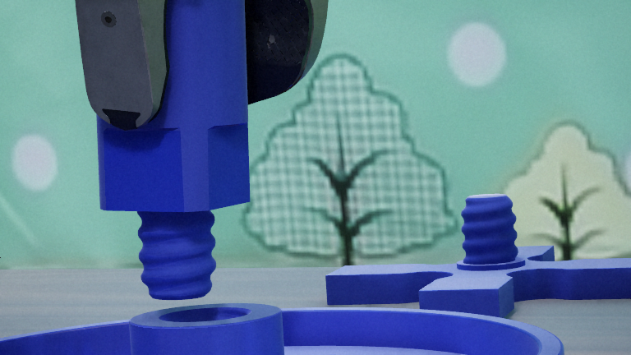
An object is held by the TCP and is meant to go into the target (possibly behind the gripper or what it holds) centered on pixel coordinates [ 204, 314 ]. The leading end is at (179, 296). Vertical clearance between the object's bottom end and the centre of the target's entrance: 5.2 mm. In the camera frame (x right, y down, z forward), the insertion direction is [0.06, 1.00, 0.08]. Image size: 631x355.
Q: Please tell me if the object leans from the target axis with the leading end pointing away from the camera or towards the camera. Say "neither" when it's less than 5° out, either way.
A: neither
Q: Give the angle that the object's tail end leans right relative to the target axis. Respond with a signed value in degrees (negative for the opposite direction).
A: 1.8
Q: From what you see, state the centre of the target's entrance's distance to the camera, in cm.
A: 56.4 cm
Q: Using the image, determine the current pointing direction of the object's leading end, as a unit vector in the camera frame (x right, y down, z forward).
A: [0.03, 1.00, 0.08]
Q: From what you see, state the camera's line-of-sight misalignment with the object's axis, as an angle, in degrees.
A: 82.1°
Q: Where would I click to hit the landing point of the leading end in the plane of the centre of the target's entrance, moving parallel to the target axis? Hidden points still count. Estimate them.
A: (181, 314)
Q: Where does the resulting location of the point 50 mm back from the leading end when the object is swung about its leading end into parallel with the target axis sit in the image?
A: (168, 121)
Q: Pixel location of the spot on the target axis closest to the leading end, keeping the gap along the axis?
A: (203, 296)
